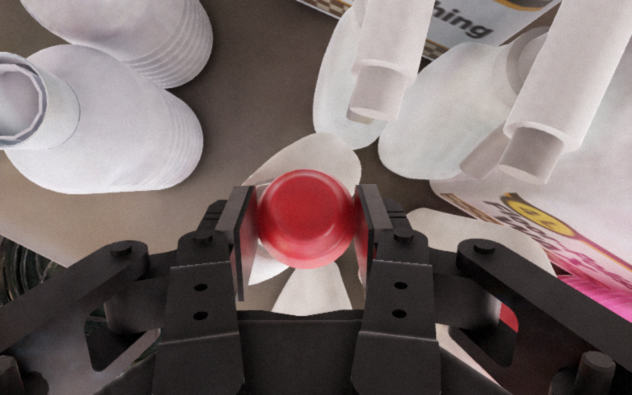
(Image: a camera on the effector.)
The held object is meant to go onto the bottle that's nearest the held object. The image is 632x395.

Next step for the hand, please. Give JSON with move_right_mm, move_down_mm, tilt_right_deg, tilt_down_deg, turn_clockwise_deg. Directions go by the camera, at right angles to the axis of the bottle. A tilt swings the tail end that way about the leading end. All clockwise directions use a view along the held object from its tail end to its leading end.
{"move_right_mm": -11.0, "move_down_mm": -0.6, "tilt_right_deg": 1, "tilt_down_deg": 10, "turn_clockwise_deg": 0}
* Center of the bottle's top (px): [275, 215]
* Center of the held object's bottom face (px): [306, 218]
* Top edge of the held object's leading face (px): [306, 168]
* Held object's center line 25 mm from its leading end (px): [304, 210]
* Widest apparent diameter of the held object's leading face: 101 px
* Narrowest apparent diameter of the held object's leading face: 100 px
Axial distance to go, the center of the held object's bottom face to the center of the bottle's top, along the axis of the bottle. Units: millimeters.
Hard to tell when looking along the axis: probably 0 to 10 mm. A side view would help.
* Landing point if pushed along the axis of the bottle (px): [306, 216]
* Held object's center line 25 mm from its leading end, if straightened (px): [305, 224]
